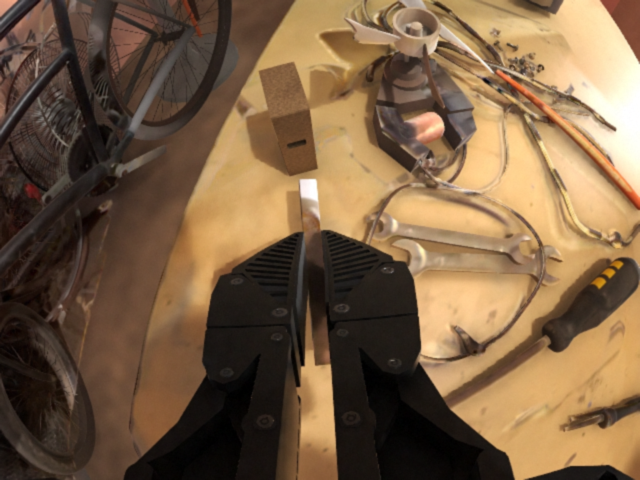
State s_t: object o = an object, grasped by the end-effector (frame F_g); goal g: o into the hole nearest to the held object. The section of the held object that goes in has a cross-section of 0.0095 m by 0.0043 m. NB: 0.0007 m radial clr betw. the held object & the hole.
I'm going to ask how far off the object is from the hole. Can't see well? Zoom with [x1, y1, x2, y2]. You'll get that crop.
[230, 110, 370, 250]
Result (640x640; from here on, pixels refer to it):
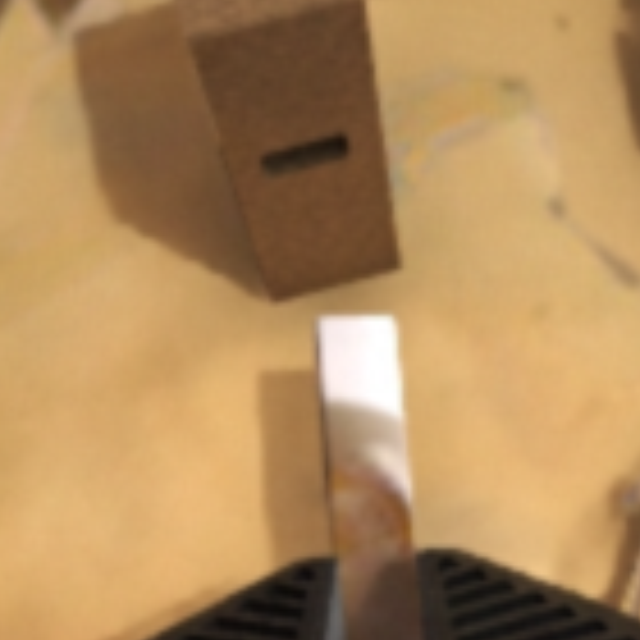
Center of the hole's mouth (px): (305, 156)
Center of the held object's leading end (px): (353, 323)
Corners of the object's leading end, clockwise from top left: (315, 317), (394, 314), (391, 329), (313, 332)
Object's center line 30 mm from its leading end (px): (375, 566)
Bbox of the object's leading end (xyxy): [313, 314, 394, 332]
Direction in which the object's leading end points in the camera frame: [-0.09, -0.97, 0.24]
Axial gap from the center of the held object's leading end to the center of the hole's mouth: 2.04 cm
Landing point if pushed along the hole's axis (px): (312, 181)
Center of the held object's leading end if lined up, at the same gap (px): (347, 301)

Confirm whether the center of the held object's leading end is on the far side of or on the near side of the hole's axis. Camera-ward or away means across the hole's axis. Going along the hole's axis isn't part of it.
Far side

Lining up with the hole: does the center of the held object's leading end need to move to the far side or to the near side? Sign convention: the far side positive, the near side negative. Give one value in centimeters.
-0.63

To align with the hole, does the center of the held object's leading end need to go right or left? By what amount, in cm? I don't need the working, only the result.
0.00 cm

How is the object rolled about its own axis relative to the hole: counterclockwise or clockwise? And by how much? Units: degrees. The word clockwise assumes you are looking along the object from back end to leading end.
Clockwise, 10°
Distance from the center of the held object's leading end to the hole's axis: 0.63 cm
